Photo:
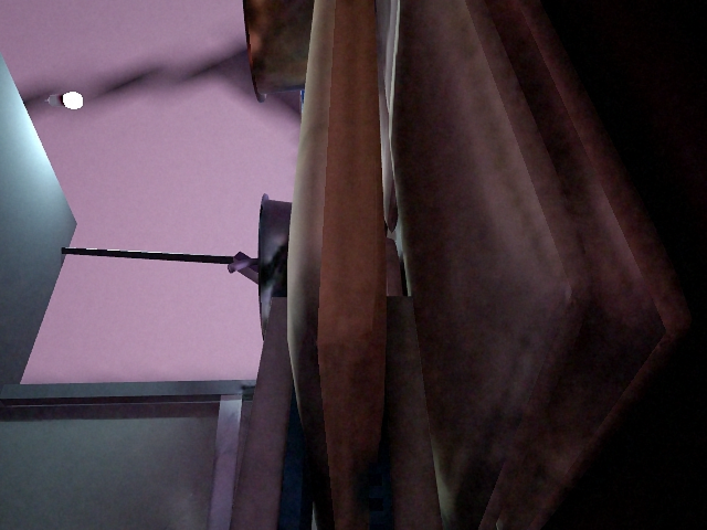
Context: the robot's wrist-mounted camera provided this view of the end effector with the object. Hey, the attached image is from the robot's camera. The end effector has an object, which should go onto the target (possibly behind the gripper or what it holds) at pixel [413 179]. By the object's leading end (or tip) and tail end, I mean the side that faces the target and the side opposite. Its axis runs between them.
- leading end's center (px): [376, 182]
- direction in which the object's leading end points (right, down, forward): [1.00, -0.01, -0.01]
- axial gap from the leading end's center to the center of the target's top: 11 mm
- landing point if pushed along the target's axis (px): [415, 182]

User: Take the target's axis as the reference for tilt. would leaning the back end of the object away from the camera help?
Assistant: no

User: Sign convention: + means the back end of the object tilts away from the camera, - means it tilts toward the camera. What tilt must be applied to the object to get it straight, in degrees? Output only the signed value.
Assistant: -3

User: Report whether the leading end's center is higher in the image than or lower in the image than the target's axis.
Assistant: lower

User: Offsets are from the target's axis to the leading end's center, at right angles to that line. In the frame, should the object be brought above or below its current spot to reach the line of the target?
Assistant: Above

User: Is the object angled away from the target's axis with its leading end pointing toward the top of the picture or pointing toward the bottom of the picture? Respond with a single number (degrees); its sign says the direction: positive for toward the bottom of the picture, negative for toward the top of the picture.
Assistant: 0

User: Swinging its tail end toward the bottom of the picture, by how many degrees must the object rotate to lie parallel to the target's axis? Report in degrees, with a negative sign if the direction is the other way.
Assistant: 0
